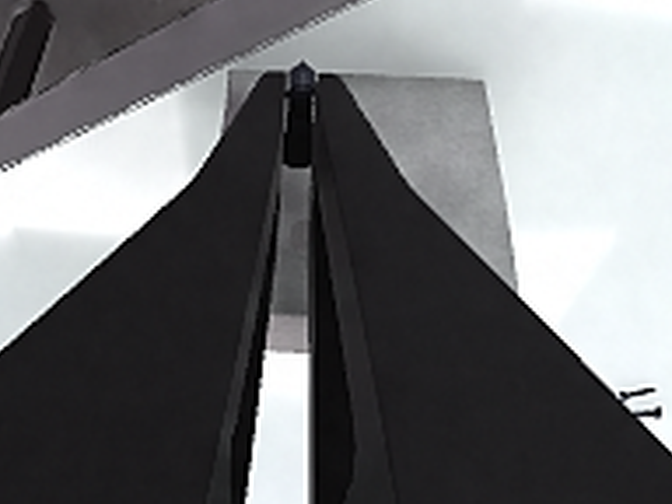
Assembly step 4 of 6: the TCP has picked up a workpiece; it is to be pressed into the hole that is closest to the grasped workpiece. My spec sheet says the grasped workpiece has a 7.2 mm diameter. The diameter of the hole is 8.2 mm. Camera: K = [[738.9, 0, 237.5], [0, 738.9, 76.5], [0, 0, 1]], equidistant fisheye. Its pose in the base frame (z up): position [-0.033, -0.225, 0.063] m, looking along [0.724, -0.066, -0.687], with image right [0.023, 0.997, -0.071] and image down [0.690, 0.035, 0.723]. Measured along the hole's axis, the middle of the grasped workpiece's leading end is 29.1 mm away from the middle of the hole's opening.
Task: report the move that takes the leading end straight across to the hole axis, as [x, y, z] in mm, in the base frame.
[0.0, 3.6, -2.7]

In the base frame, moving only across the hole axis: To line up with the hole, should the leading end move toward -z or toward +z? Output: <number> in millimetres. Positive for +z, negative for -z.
-2.7

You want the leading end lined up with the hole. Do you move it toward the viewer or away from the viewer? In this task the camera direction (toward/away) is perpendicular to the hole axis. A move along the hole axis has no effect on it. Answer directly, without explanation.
away

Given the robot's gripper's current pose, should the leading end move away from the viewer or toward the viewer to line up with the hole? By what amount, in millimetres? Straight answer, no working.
away, 2.8 mm

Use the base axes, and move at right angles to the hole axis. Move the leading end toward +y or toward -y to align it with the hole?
+y

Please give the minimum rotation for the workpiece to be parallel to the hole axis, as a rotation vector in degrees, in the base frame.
[0, -1, 0]

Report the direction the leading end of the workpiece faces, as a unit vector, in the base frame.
[1.00, -0.01, -0.02]

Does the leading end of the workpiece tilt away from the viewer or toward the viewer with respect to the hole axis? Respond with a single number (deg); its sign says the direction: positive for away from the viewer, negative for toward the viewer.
1

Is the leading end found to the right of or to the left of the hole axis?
left

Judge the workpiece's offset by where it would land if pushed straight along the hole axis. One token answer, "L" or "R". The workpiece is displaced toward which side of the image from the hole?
L
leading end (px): (297,149)
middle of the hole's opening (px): (310,237)
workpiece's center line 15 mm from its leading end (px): (302,81)
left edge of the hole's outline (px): (288,235)
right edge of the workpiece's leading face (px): (321,151)
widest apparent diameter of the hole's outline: 45 px
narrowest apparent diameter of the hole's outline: 38 px
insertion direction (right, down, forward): [0.02, 0.69, 0.72]
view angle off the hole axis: 31°
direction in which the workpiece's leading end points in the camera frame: [0.02, 0.68, 0.74]
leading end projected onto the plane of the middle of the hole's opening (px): (290,249)
